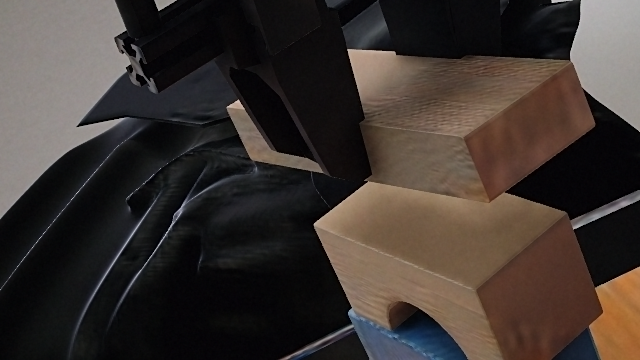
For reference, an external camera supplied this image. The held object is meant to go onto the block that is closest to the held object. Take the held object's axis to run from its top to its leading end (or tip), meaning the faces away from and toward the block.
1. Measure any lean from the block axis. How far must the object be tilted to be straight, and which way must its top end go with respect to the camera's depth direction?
8 degrees, top end toward the camera
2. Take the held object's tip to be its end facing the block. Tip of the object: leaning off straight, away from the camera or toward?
Toward
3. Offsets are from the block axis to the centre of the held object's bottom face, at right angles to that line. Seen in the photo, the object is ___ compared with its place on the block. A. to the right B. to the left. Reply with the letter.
A
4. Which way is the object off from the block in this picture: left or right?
right
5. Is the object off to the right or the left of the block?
It's off to the right.
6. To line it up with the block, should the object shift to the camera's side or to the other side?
the other side
